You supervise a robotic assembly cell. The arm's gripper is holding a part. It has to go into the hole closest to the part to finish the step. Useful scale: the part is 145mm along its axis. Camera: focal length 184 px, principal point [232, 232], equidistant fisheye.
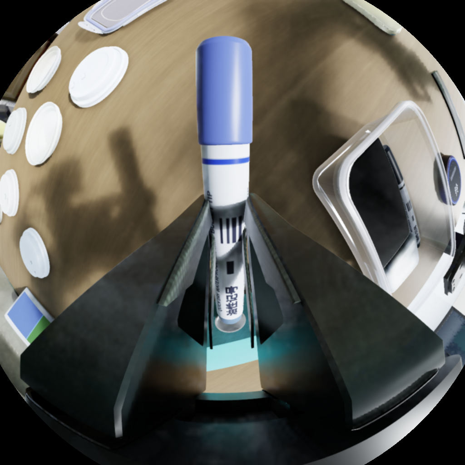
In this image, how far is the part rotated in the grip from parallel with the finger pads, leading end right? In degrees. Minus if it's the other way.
0
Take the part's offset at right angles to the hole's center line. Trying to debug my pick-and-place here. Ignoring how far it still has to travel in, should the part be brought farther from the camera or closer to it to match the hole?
Closer
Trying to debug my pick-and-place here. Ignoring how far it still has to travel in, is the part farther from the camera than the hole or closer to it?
Farther
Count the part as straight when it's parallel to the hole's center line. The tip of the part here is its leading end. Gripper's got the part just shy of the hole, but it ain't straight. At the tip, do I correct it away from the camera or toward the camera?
Toward
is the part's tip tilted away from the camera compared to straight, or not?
yes
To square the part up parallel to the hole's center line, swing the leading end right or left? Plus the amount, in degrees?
right, 5°
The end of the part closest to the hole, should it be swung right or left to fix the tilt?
It should be swung right.
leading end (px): [230, 316]
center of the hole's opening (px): [230, 320]
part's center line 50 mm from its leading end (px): [227, 261]
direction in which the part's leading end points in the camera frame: [0.01, 0.85, 0.52]
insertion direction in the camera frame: [0.10, 0.86, 0.51]
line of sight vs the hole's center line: 32°
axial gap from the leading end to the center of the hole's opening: 0.7 mm
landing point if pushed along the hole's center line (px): [230, 316]
